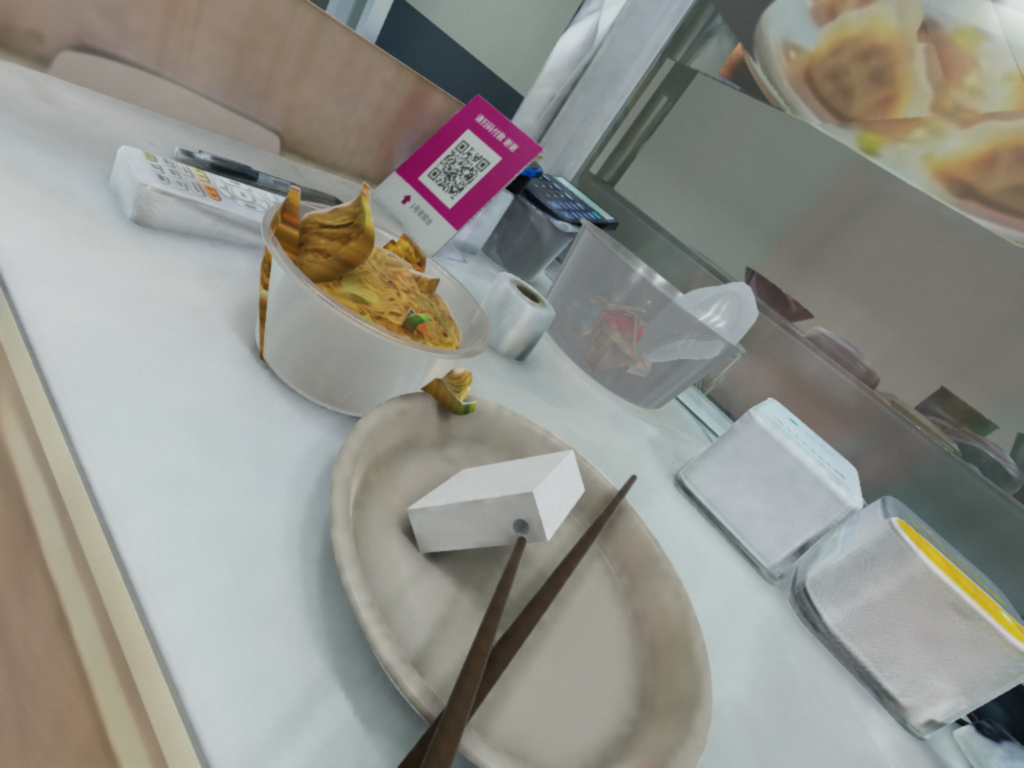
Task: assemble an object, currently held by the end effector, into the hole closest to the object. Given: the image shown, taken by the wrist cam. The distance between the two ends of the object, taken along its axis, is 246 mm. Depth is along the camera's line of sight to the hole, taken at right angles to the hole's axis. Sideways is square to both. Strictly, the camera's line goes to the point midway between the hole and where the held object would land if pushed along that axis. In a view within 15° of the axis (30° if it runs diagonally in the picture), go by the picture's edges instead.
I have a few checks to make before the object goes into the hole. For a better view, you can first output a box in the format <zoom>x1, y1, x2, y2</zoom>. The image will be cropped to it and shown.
<zoom>470, 490, 570, 590</zoom>
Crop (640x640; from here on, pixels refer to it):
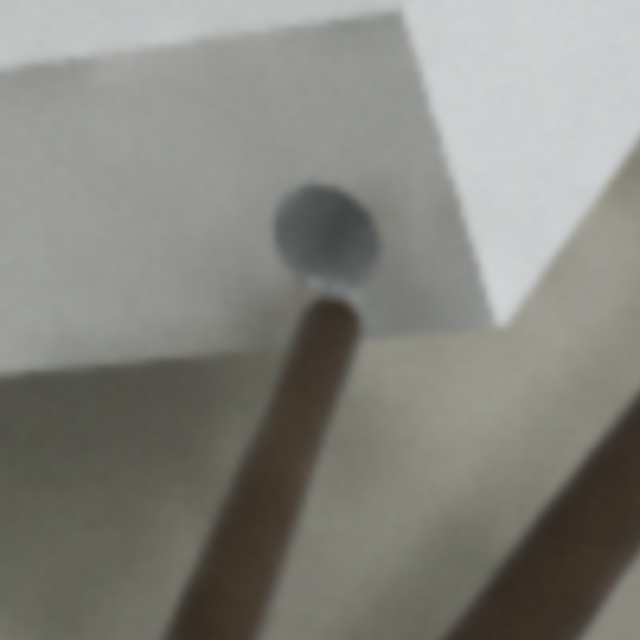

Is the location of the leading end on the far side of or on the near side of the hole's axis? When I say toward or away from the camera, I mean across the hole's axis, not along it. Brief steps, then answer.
Leading end at (336, 315), hole at (325, 238)
Gap along the axis ≈ 1.6 mm
Pushed straight in, it lands at (347, 302)
Its miss has a component of 32.9 px to the far side
Scale that way ≈ 13.83 px/mm
Offset = 32.9 / 13.83 = 2.4 mm
So: far side

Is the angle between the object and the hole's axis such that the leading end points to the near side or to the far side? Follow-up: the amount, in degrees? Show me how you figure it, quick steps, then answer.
Leading end at (336, 315)
30 mm back along its center line: (224, 611)
If it were straight, that would be at (108, 591)
The difference has a component of 57.2 px to the near side
At about 15.41 px/mm, that's 57.2 / 15.41 = 3.7 mm
Its tail end leans asin(3.7 / 30) = 7° that way, so its leading end points to the far side
So: far side, 7 degrees

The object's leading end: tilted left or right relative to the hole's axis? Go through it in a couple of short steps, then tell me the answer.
Leading end at (336, 315)
30 mm back along its center line: (224, 611)
If it were straight, that would be at (108, 591)
The difference has a component of 101.2 px right
At about 20.29 px/mm, that's 101.2 / 20.29 = 5.0 mm
Its tail end leans asin(5.0 / 30) = 10° that way, so its leading end points left
So: left
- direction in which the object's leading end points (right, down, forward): [0.21, -0.20, 0.96]
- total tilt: 12 degrees
